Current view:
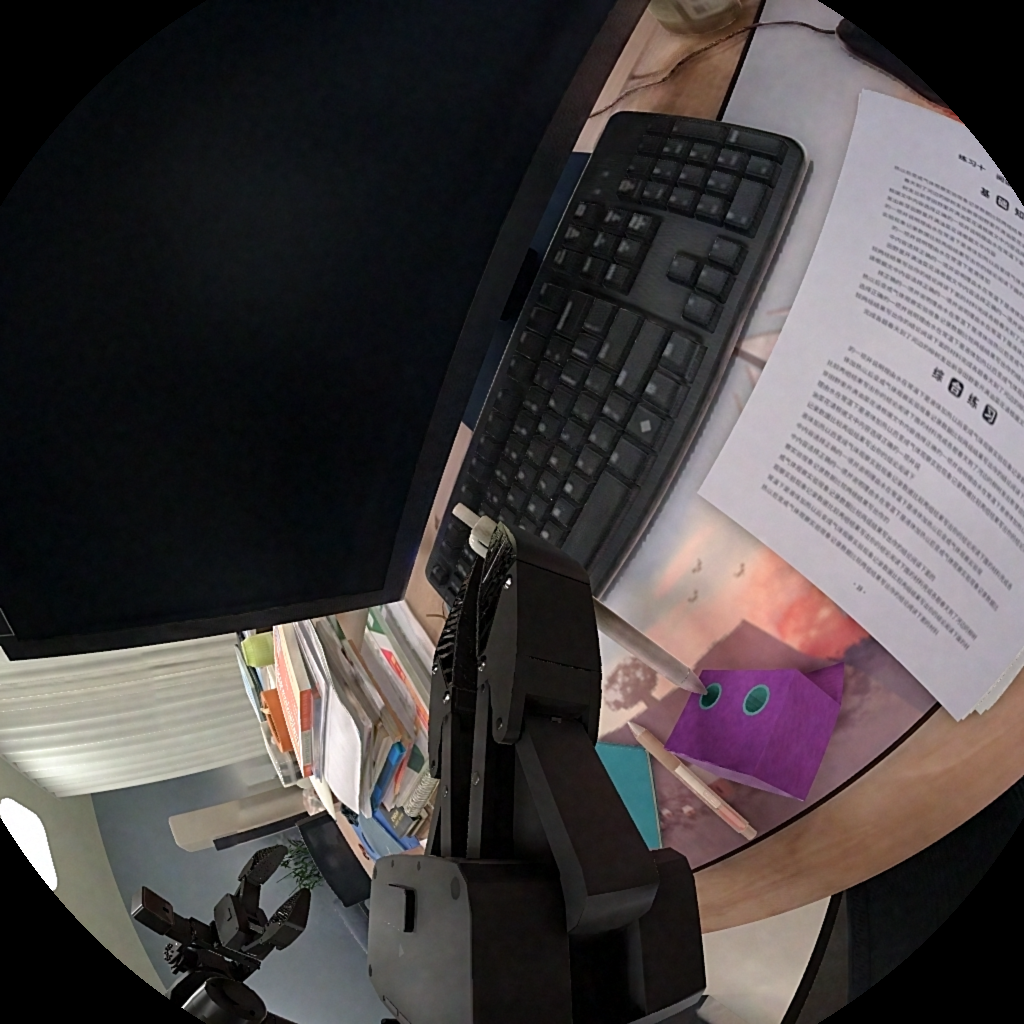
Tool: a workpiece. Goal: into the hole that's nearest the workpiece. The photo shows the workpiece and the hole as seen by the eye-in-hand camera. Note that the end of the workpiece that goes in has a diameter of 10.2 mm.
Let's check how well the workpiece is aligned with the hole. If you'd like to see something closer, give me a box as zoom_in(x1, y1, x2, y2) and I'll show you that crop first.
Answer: zoom_in(640, 640, 740, 740)
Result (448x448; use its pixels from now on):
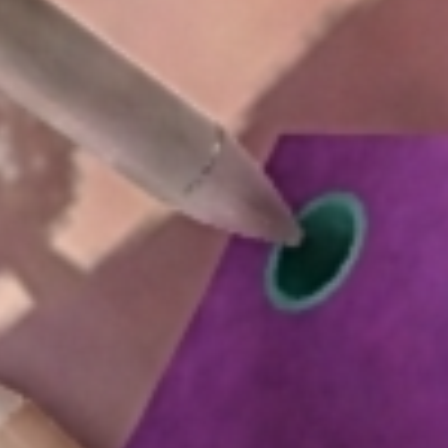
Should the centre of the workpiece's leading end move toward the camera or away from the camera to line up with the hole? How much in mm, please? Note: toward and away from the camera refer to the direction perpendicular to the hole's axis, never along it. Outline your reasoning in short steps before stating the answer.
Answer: Leading end at (298, 239), hole at (314, 250)
Gap along the axis ≈ 2.6 mm
Pushed straight in, it lands at (314, 249)
Its miss has a component of 1.2 px away from the camera
Scale that way ≈ 5.35 px/mm
Offset = 1.2 / 5.35 = 0.2 mm
Final answer: Toward, 0.2 mm
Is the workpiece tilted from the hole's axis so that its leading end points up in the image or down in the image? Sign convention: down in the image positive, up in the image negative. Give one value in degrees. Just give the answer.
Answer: 2
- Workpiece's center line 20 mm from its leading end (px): (170, 149)
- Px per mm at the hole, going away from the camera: 5.4
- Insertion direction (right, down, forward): [0.82, 0.58, 0.00]
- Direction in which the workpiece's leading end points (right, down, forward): [0.80, 0.60, -0.07]
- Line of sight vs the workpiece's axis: 57°
